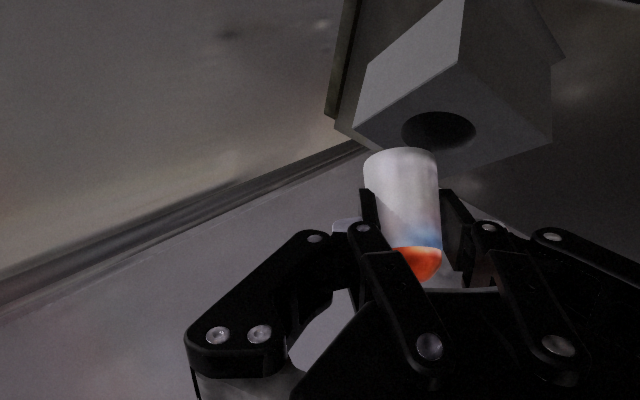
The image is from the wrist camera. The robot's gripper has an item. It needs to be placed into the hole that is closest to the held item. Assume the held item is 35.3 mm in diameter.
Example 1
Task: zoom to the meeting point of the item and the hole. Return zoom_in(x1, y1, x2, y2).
zoom_in(310, 50, 560, 300)
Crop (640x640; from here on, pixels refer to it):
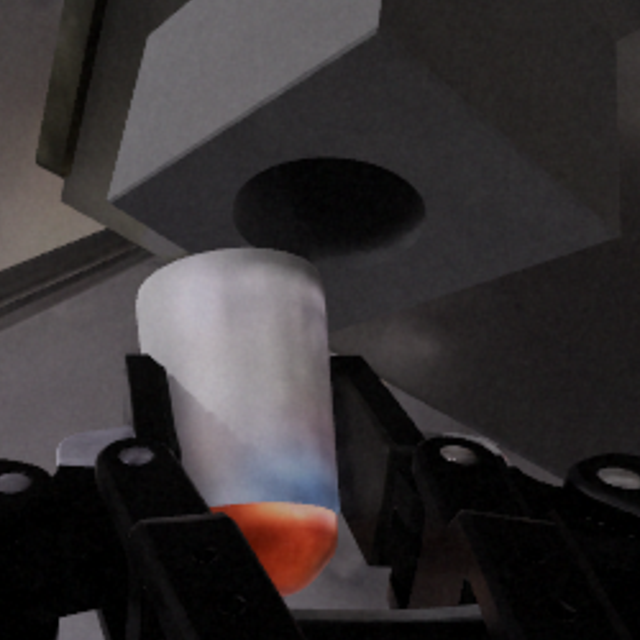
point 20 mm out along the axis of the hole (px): [314, 305]
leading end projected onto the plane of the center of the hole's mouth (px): [240, 214]
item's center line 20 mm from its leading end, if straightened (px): [210, 382]
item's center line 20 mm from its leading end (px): [236, 387]
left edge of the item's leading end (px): [136, 298]
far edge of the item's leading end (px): [223, 328]
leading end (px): [227, 290]
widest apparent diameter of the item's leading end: 186 px
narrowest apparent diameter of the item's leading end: 81 px
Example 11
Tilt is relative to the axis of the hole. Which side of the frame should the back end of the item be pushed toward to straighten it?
Left
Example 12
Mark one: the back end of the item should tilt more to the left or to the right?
left
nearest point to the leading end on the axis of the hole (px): [315, 297]
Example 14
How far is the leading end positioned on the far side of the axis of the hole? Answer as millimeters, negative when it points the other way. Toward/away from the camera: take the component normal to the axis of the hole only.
+1.6
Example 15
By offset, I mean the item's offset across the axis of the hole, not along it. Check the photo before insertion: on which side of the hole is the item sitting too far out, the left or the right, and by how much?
The left, 16.3 mm
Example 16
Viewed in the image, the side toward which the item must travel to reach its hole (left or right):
Right
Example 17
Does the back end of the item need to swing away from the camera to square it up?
No
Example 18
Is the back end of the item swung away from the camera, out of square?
Yes
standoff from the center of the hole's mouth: 18.1 mm
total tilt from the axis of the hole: 14°
